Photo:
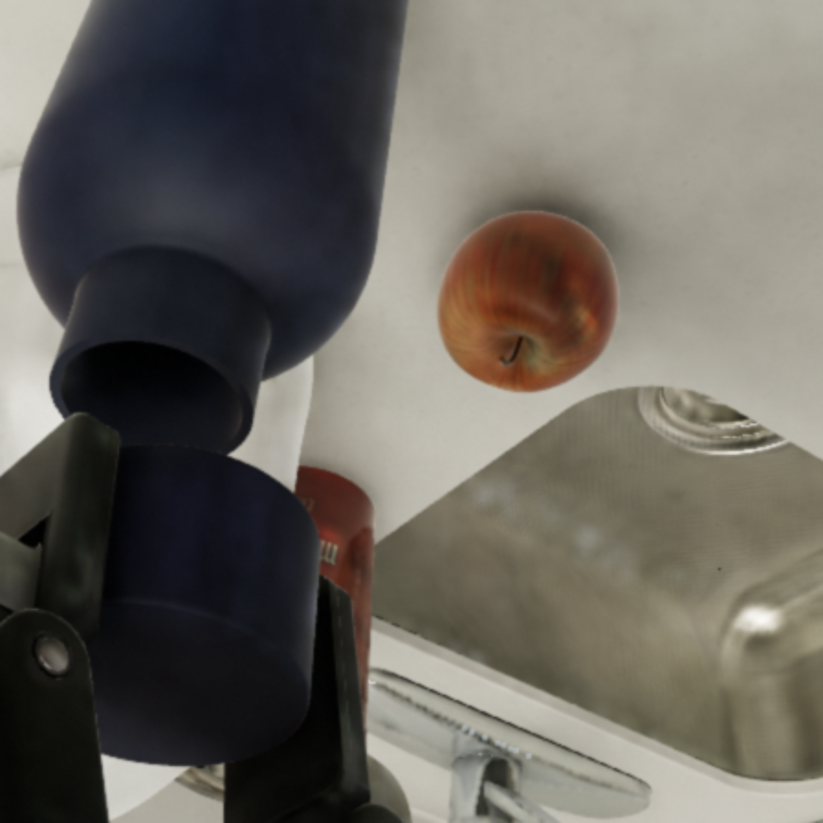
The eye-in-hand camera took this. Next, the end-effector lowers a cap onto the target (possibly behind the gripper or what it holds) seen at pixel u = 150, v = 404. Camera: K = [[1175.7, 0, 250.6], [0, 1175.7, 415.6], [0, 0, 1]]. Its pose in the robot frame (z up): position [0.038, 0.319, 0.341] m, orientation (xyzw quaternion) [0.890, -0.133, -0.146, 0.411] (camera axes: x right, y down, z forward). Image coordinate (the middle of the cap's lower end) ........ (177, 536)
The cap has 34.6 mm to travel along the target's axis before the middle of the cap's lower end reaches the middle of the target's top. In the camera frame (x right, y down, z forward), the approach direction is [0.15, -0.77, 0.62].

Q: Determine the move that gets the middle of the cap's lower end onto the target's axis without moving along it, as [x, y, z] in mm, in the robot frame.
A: [-16.0, -7.9, 0.0]
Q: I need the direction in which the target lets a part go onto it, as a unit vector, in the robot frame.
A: [0.00, 0.00, -1.00]
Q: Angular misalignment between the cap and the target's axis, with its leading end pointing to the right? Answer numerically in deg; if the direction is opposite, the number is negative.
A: -2
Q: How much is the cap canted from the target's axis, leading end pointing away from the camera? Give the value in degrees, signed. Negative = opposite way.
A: 5
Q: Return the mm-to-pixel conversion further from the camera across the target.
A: 3.5
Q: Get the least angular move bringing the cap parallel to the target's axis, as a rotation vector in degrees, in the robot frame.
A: [3, -5, 0]
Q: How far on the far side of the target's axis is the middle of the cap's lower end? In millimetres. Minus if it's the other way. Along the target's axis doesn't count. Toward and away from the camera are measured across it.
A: -15.3
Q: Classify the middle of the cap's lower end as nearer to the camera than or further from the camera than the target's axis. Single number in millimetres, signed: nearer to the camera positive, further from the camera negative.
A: 15.3
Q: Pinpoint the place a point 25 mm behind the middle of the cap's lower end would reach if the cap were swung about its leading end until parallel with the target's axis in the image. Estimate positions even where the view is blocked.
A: (142, 690)
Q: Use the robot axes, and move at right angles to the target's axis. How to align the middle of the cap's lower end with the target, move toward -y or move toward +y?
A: -y
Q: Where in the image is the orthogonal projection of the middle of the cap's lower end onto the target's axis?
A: (106, 572)
